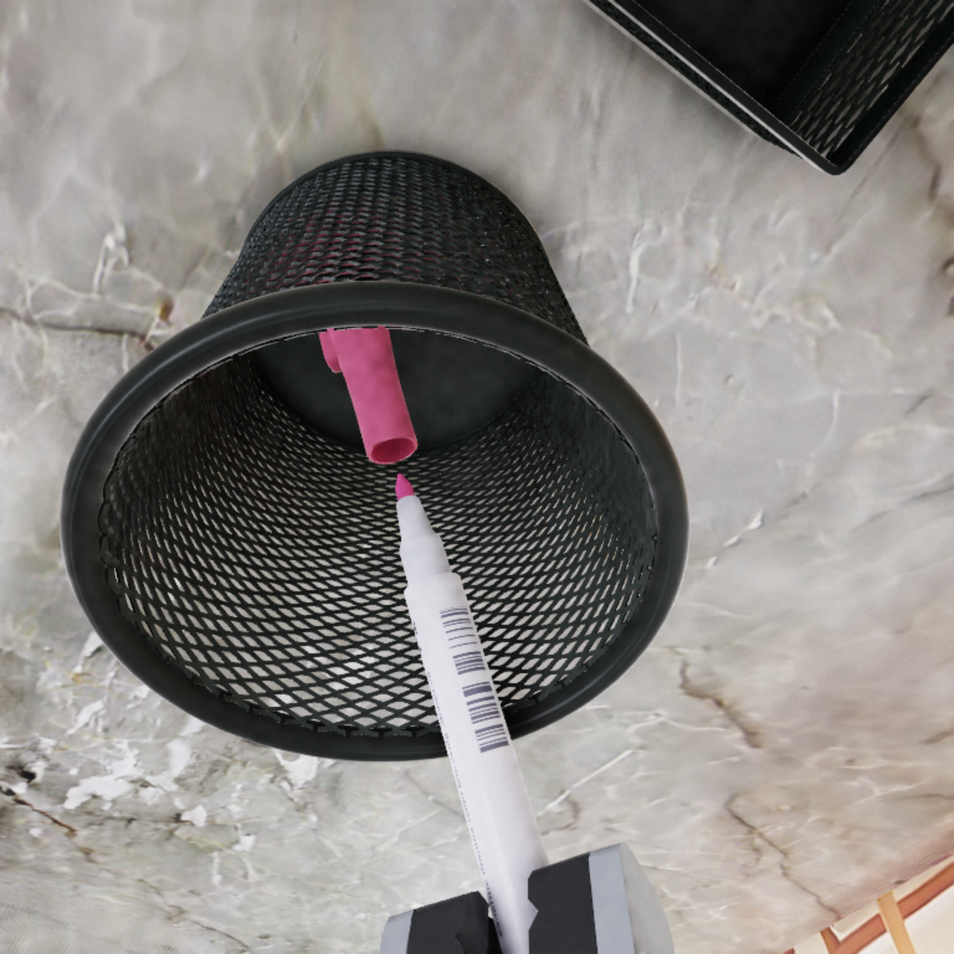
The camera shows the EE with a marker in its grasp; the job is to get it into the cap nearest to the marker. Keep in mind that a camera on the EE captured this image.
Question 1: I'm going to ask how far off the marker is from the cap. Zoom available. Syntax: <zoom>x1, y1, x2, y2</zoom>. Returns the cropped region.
<zoom>250, 370, 480, 600</zoom>
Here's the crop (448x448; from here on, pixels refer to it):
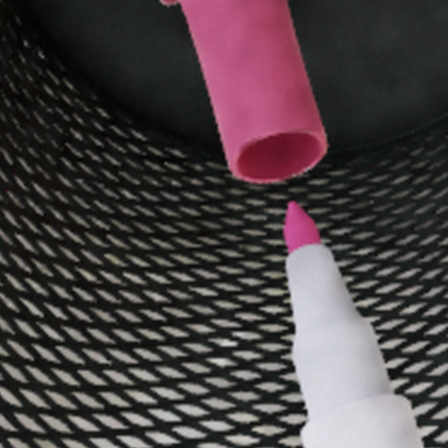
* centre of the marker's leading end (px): (292, 203)
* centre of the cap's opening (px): (279, 156)
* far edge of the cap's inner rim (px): (284, 177)
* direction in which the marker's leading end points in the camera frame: [-0.30, -0.85, 0.43]
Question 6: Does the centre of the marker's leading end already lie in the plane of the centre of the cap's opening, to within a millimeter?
no
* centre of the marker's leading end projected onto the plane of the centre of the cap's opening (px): (276, 149)
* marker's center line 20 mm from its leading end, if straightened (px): (342, 379)
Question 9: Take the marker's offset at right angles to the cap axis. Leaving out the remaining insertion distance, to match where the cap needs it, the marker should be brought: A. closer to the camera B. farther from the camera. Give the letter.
B
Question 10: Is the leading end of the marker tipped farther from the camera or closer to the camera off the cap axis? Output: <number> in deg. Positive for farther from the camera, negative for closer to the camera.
0
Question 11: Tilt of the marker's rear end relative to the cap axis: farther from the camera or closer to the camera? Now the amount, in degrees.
0°
